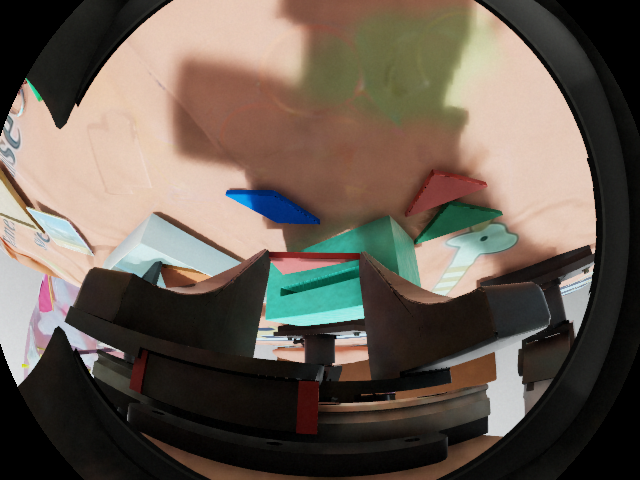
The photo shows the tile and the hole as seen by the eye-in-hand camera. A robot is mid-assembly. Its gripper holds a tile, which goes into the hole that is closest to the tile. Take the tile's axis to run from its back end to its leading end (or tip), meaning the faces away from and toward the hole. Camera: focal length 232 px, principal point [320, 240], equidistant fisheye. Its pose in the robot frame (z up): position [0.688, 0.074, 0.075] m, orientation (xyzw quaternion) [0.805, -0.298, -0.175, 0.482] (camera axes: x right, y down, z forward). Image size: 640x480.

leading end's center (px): [315, 265]
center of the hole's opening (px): [317, 282]
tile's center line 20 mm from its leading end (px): [295, 261]
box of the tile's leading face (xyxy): [283, 253, 360, 274]
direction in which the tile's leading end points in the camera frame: [0.72, 0.24, 0.65]
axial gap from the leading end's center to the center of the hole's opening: 8.0 mm
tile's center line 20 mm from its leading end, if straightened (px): [296, 257]
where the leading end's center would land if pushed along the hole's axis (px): [322, 268]
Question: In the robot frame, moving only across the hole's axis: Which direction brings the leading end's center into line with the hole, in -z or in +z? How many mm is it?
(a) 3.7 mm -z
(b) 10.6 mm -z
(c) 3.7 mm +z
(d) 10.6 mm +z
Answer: d
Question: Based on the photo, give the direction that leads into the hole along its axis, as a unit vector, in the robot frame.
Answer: [0.00, -1.00, 0.00]
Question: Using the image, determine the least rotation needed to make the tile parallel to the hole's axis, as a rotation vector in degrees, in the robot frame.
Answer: [-5, 0, -6]
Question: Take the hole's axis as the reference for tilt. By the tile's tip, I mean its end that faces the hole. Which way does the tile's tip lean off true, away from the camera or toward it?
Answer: Toward
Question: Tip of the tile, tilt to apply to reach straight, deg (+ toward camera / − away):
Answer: -2°
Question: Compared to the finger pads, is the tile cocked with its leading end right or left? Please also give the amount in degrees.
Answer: 45° right
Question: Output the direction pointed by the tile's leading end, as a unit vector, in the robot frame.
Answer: [0.10, -0.99, -0.09]
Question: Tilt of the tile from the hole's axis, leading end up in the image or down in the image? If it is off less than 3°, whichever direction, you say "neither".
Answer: up
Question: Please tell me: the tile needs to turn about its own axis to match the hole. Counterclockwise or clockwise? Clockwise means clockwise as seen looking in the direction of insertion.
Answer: counterclockwise
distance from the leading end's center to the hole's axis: 11.9 mm
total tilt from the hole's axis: 8°
